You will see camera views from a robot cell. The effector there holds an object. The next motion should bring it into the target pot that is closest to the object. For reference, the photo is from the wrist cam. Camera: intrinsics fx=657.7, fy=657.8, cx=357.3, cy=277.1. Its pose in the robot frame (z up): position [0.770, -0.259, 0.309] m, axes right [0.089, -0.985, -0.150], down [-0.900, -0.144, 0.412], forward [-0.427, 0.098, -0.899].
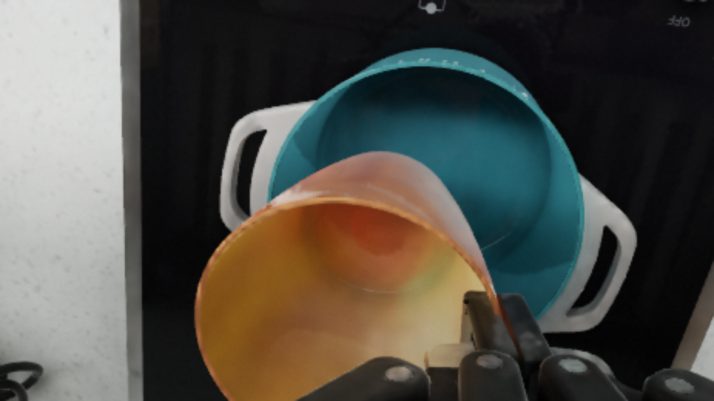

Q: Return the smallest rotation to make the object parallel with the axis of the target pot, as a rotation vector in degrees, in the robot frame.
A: [0, 4, 0]

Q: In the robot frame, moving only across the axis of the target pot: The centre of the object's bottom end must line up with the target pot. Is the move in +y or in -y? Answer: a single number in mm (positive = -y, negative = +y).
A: 13

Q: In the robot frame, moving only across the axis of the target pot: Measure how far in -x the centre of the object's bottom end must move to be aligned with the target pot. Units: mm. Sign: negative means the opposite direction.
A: 3

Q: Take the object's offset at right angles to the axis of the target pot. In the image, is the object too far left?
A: Yes

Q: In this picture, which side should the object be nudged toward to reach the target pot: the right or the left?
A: It should be nudged toward the right.

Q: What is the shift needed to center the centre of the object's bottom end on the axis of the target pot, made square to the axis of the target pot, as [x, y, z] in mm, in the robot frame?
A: [-2.8, -13.2, 0.0]

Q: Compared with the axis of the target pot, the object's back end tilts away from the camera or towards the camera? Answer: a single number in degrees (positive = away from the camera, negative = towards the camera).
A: 4.4

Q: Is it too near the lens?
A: Yes

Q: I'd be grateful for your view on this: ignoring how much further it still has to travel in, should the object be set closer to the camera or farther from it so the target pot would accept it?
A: farther

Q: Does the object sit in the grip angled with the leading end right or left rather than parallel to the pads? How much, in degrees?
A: 7.3° right
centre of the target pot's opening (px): x=420, y=226
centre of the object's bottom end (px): x=383, y=218
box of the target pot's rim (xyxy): [271, 67, 578, 358]
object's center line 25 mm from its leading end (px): x=373, y=249
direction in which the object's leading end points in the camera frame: [0.16, -0.48, 0.86]
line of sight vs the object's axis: 24.8°
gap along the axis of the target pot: 4 mm
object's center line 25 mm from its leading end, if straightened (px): x=374, y=244
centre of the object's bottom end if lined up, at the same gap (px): x=419, y=231
